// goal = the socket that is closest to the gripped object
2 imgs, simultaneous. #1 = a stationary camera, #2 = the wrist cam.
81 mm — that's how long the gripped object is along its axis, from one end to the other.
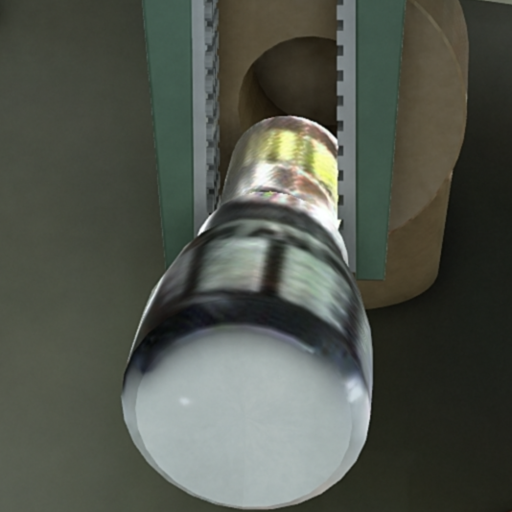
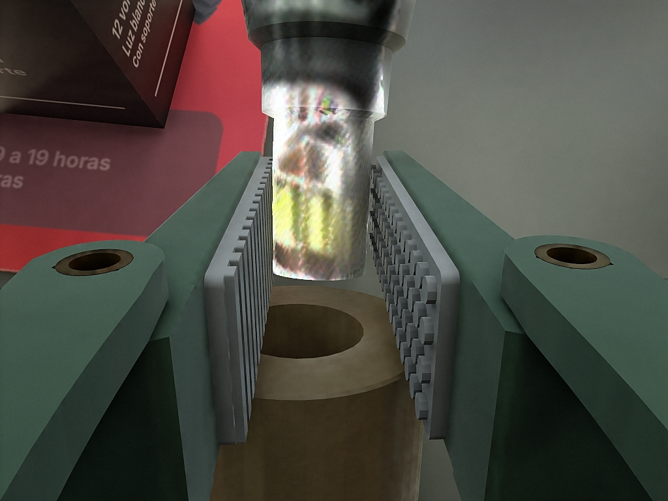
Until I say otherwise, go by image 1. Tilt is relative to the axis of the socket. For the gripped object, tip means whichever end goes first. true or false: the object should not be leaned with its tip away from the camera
false
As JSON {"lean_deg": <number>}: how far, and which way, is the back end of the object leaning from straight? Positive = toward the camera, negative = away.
{"lean_deg": -8}
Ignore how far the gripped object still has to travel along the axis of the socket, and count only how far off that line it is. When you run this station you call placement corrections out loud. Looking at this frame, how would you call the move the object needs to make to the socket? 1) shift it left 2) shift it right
2
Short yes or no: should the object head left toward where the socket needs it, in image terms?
No
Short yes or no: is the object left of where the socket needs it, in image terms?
Yes
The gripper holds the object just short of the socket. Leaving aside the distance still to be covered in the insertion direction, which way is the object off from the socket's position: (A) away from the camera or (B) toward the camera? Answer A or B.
A
